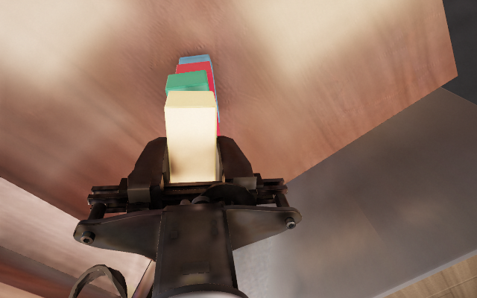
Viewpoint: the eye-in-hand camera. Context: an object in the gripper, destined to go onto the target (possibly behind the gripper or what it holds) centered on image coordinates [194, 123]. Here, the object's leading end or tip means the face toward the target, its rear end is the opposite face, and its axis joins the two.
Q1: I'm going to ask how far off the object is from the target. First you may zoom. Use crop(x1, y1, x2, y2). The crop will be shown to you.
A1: crop(120, 20, 270, 170)
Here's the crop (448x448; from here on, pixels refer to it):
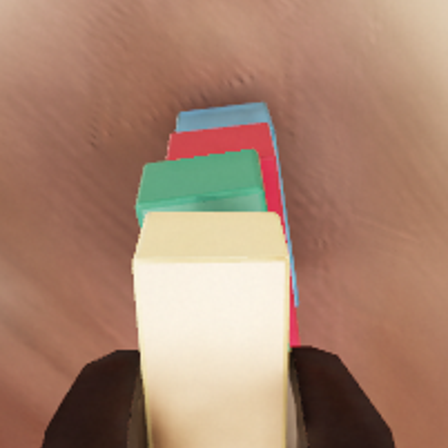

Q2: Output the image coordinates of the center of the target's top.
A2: [223, 309]

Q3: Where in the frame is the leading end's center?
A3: [216, 340]

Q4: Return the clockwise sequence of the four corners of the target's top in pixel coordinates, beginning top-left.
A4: [132, 205], [265, 186], [298, 397], [187, 415]

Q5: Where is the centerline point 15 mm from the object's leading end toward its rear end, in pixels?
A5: [217, 369]

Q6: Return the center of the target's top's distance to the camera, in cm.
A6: 20.6 cm

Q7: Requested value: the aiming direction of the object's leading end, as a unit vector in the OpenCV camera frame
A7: [-0.16, -0.48, 0.86]

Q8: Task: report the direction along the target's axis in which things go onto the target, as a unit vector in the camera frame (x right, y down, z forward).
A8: [-0.15, -0.56, 0.81]

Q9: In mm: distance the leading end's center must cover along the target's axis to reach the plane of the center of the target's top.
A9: 15.3 mm

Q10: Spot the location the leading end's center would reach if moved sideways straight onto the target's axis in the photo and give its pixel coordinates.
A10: [224, 341]

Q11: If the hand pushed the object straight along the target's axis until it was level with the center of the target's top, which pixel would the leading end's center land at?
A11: [215, 307]

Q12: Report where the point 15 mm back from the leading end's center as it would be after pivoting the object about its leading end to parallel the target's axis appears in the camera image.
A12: [217, 375]

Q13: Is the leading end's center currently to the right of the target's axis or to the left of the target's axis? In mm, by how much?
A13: 1.7 mm left

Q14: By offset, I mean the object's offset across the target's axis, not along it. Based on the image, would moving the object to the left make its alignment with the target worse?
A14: Yes

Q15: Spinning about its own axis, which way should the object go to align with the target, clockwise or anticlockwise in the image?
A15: It should go anticlockwise.

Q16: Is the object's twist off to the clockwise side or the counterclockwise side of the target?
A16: clockwise

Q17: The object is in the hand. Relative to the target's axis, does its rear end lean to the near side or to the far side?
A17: Near side

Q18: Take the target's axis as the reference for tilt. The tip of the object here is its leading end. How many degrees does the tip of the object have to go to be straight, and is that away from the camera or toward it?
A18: 6°, toward the camera
